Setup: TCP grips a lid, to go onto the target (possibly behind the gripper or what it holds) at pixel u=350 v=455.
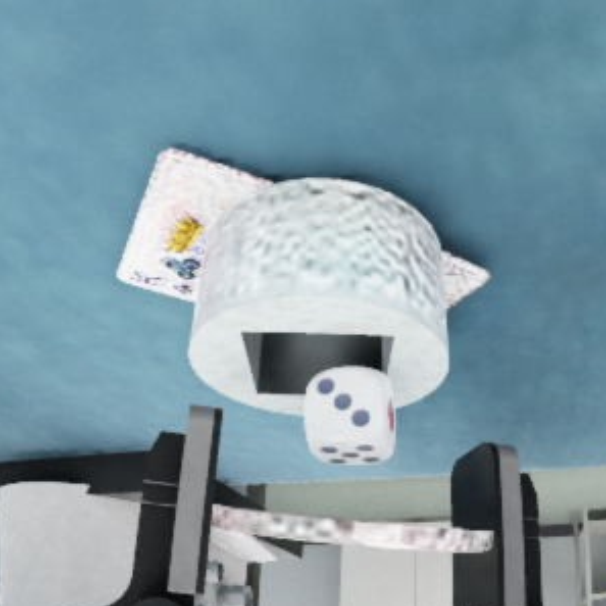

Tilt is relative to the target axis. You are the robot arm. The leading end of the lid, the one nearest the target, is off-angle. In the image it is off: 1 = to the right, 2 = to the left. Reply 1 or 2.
1

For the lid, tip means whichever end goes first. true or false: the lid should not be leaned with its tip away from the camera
false

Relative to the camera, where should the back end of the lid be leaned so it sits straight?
Toward the camera
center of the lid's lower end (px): (350, 519)
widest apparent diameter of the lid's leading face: 287 px
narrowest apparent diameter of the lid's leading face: 3 px
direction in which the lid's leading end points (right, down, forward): [0.10, -0.99, 0.12]
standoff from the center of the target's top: 14.0 mm
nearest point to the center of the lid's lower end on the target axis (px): (348, 519)
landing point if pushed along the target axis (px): (352, 456)
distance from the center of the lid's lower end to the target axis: 0.6 mm
